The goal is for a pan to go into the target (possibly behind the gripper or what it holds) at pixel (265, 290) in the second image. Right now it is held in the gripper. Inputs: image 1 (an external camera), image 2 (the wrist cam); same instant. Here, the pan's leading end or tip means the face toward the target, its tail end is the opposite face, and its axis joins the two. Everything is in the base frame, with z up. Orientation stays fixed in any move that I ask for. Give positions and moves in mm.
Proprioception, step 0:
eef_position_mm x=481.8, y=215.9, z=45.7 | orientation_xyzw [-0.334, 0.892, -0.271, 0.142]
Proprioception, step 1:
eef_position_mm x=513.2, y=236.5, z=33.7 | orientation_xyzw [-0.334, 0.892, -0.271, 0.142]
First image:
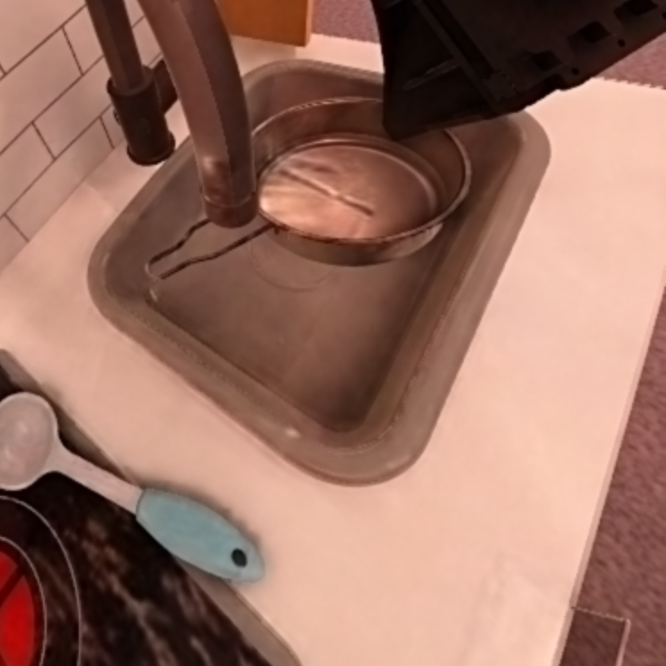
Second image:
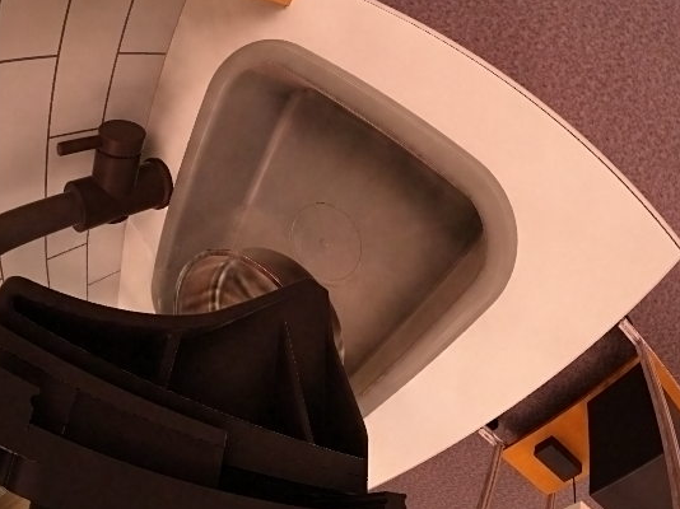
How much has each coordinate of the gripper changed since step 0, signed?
x=31.4, y=20.6, z=-12.0
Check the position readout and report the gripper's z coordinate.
33.7
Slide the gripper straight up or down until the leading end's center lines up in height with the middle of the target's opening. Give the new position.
x=513.2, y=236.5, z=17.2
